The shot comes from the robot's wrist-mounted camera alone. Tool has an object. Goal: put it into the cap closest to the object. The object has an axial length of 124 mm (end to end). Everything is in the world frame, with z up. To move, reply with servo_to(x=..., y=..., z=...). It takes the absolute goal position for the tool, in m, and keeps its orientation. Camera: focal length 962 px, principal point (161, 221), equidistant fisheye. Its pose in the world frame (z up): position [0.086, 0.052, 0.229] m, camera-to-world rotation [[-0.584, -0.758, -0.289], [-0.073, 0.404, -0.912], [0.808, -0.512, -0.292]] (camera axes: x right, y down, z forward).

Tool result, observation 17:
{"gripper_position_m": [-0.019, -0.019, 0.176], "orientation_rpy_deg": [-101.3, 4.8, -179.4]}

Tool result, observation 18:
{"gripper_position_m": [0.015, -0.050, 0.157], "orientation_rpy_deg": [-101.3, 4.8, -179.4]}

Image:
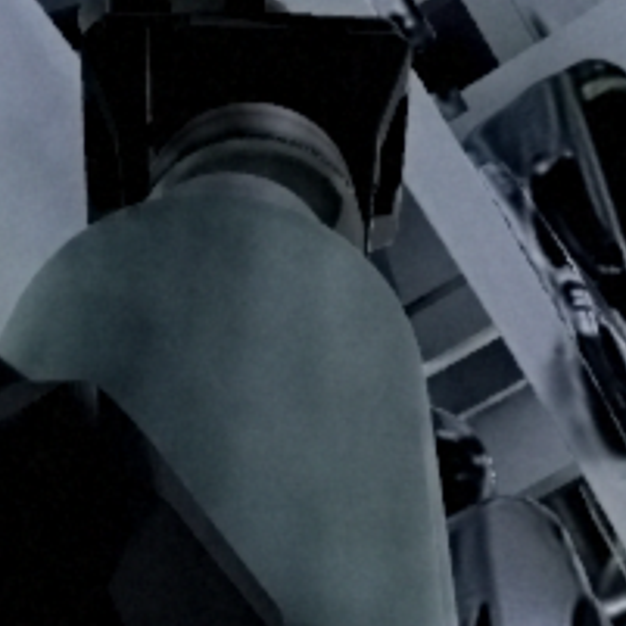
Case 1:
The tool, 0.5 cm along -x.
servo_to(x=0.010, y=-0.050, z=0.157)

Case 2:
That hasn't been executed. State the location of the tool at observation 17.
[-0.019, -0.019, 0.176]
